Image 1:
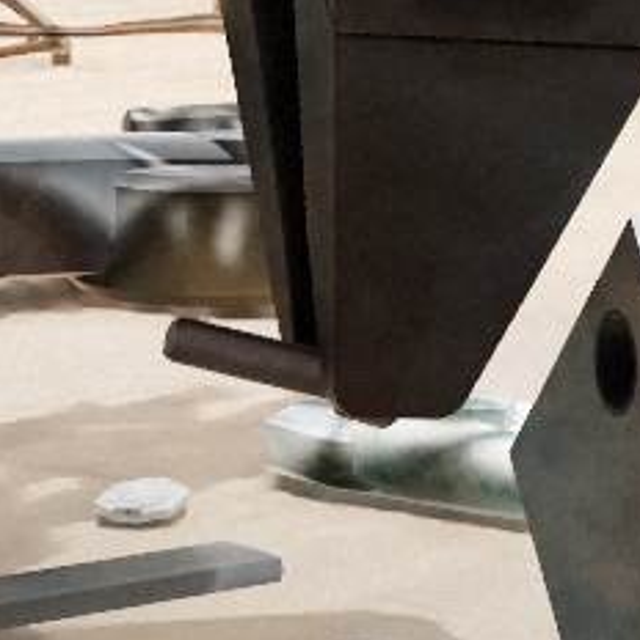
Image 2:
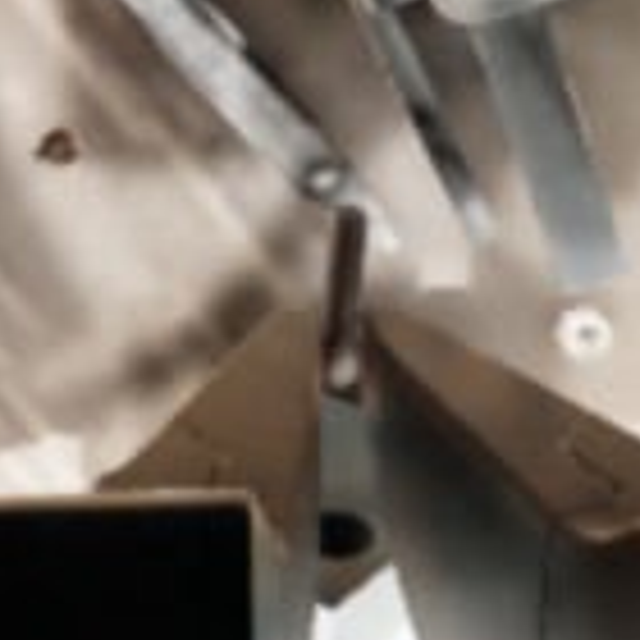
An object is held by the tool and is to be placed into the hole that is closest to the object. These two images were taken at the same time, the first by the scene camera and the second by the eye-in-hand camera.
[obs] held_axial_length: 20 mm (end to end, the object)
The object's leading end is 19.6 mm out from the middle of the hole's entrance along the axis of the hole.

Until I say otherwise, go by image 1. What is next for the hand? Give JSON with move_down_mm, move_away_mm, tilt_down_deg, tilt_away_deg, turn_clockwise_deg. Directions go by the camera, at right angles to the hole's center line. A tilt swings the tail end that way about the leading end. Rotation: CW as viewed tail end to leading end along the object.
{"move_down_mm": -1.7, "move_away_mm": -0.4, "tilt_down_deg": 15, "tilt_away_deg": 0, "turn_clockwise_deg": 0}
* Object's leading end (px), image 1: (397, 392)
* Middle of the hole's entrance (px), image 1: (615, 363)
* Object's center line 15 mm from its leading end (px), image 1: (229, 352)
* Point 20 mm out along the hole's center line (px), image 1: (394, 371)
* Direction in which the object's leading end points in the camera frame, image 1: [0.91, 0.25, 0.34]
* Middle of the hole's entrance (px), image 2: (333, 534)
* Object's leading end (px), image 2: (333, 369)
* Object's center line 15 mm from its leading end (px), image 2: (345, 255)
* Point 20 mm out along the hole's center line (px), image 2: (335, 373)
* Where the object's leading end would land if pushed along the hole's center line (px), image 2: (332, 525)
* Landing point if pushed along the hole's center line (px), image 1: (614, 383)
